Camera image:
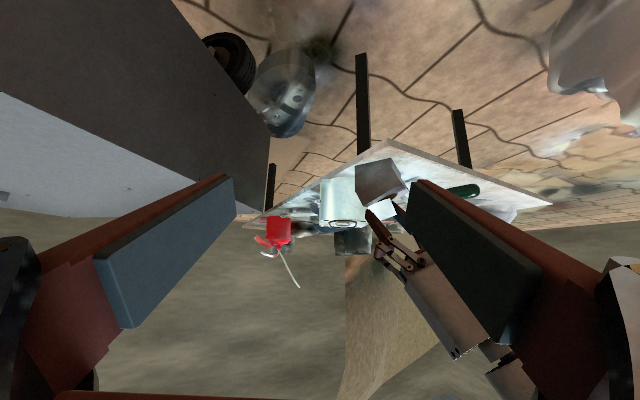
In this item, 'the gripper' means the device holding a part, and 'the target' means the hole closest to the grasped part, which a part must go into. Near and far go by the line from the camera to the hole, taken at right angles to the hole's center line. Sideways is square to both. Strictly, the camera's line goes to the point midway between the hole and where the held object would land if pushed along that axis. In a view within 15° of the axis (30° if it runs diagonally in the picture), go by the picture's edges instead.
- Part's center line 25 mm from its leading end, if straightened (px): [386, 216]

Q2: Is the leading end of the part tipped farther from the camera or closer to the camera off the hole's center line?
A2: Closer
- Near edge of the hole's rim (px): [384, 197]

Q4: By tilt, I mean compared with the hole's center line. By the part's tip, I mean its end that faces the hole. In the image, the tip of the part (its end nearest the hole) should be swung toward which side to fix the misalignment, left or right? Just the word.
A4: left

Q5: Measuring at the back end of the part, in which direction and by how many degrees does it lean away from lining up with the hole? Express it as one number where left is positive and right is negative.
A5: +6.6°
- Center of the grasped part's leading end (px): [378, 203]
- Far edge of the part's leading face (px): [379, 203]
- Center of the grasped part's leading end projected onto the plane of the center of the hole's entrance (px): [377, 200]
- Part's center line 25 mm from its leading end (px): [384, 217]
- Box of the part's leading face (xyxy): [367, 198, 389, 207]

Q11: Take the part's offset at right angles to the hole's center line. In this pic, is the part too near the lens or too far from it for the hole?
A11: Too near
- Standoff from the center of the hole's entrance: 4.2 mm
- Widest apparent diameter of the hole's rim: 25 px
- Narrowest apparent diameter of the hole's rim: 6 px
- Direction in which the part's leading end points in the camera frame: [-0.34, -0.92, 0.19]
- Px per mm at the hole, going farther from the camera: 0.1
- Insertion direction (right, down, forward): [-0.39, -0.85, 0.36]
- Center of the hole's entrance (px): [385, 200]

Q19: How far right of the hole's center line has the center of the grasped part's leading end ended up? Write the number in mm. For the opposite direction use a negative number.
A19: -11.9

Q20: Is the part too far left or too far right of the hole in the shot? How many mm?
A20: Left, 11.9 mm
